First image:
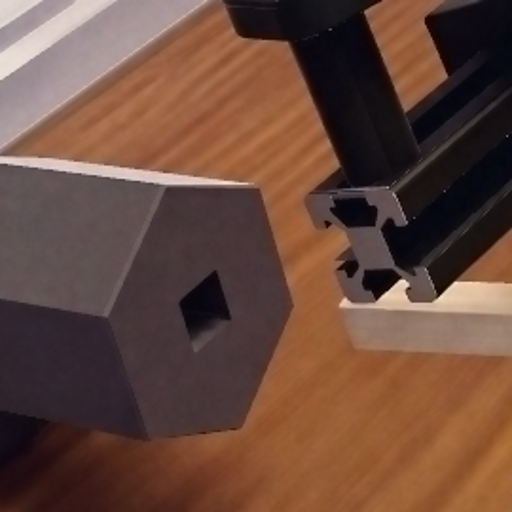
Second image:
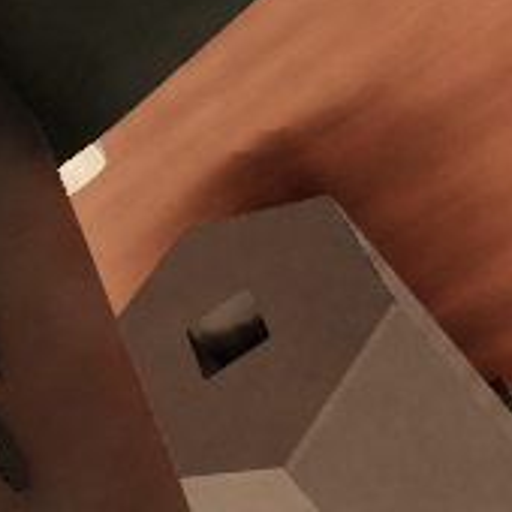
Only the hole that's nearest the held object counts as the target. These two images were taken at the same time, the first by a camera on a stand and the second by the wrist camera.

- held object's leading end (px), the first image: (356, 313)
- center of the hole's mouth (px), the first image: (205, 311)
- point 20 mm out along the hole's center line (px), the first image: (333, 332)
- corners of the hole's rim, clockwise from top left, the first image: (178, 301), (216, 268), (232, 320), (194, 353)
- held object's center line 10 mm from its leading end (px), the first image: (422, 315)
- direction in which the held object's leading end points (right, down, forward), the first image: [-0.78, -0.04, 0.63]
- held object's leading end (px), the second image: (78, 167)
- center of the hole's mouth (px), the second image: (226, 333)
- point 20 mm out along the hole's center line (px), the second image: (99, 184)
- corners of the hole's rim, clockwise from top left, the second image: (185, 329), (248, 287), (271, 336), (204, 381)
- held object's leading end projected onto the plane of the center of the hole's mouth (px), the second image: (239, 356)
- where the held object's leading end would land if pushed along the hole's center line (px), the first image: (196, 287)
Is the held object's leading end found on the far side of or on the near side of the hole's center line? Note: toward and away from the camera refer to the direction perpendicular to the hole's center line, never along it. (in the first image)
near side
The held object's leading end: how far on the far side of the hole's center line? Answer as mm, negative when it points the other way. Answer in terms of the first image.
-2.4
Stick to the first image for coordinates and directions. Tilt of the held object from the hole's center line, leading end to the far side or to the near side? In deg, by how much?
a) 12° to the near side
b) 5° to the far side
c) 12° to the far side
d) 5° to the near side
b
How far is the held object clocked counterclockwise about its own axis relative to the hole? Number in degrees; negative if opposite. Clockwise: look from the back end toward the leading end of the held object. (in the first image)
1
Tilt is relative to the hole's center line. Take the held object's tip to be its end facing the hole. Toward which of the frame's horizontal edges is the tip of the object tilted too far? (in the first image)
Toward the bottom edge
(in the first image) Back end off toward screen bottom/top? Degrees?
Toward screen top, 6°
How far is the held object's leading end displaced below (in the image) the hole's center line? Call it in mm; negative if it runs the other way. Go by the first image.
-2.7
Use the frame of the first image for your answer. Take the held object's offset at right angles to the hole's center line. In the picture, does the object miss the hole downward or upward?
It misses upward in the picture.
